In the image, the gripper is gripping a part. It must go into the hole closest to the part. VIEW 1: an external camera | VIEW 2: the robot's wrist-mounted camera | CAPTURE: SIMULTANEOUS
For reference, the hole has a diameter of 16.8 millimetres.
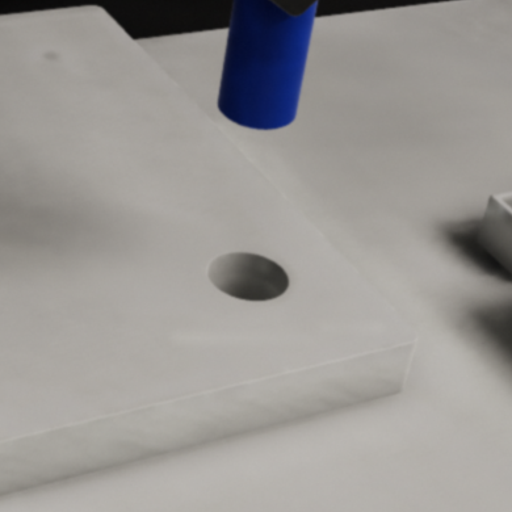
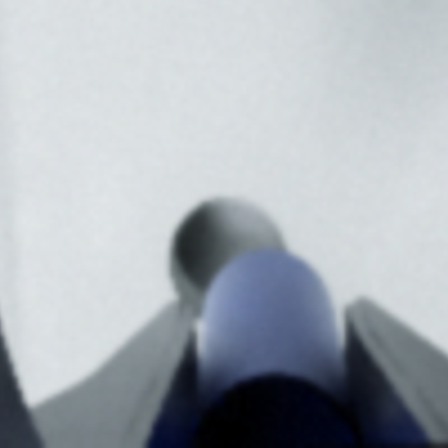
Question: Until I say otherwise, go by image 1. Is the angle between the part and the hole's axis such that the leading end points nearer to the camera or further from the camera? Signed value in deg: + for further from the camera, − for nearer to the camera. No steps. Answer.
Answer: 1
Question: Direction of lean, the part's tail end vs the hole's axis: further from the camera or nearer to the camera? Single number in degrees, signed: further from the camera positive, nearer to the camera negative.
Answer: -1
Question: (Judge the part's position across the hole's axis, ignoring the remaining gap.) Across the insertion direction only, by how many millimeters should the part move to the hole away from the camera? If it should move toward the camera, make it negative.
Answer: -3.1 mm
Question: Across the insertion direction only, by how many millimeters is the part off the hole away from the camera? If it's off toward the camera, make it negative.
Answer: +3.1 mm
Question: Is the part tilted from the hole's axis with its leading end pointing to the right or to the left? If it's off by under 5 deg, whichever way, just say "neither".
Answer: neither
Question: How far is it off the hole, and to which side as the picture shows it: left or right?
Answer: 4.8 mm to the left
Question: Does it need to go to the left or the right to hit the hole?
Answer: right
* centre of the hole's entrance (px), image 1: (247, 275)
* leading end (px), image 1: (256, 110)
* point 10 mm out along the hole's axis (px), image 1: (255, 236)
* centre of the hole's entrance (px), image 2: (229, 262)
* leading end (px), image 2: (269, 321)
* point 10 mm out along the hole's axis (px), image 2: (228, 281)
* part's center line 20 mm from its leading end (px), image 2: (272, 373)
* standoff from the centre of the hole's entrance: 37.4 mm
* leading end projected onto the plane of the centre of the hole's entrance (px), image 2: (264, 242)
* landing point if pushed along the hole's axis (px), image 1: (226, 263)
